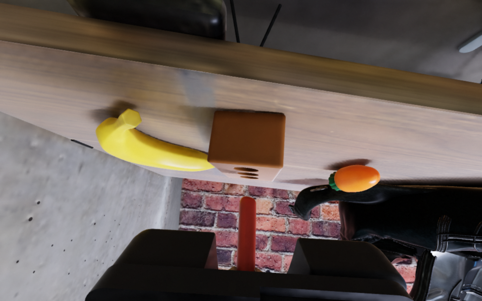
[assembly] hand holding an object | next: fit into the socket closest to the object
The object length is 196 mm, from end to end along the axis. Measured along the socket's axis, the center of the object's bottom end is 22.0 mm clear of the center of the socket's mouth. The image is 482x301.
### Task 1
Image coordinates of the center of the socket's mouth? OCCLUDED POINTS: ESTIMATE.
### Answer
[247, 174]

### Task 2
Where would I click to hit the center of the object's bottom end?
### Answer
[247, 198]

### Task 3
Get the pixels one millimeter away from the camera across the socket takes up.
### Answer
0.1

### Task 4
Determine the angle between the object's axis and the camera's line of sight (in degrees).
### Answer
60

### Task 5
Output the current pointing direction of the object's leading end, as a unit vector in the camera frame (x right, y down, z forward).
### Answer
[0.13, -0.72, 0.68]

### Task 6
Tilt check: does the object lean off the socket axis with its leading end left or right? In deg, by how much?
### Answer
1 degree right

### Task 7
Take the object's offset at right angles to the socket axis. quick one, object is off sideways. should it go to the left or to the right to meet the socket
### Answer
to the left

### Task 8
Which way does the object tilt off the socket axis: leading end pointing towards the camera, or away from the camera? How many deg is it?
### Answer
29 degrees away

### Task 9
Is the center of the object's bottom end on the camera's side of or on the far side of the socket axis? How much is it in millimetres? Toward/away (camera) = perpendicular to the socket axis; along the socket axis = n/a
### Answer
Hard to tell from this view: probably between 24.0 mm to the camera's side and 5.0 mm to the far side. I'd look again from closer, or from another side.
